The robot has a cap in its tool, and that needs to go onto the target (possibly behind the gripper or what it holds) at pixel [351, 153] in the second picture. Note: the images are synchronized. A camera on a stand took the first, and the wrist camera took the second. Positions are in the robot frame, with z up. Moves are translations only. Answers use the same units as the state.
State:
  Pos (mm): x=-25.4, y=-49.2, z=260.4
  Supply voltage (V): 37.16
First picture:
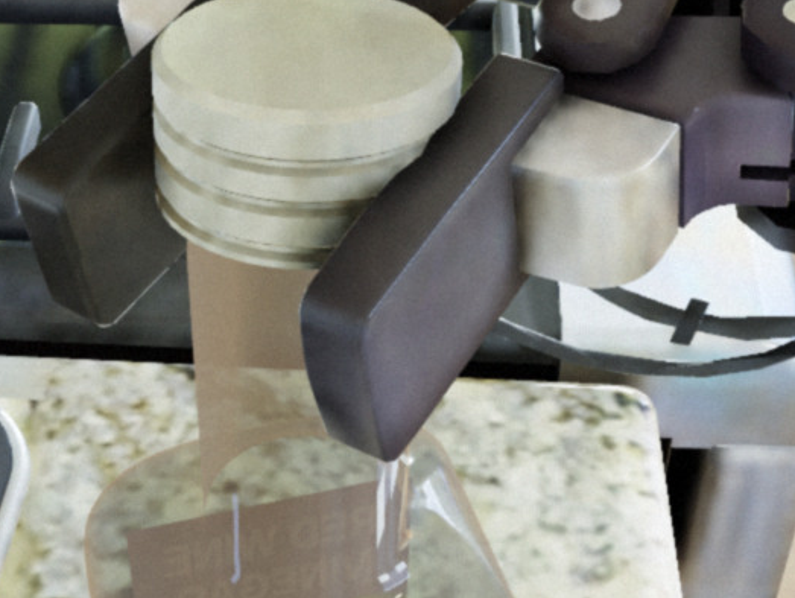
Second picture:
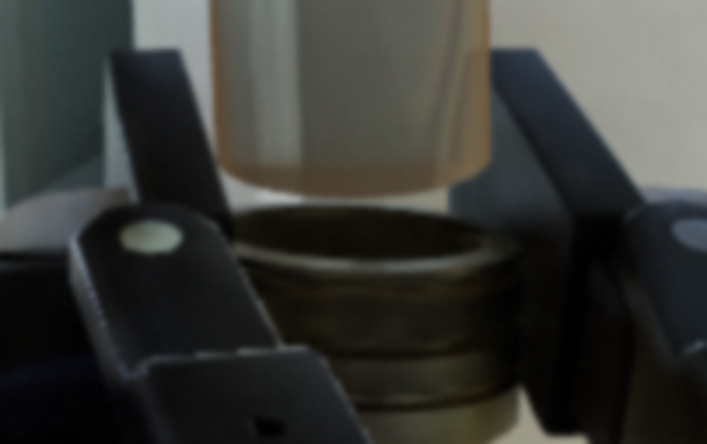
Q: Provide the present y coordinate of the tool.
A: -49.2
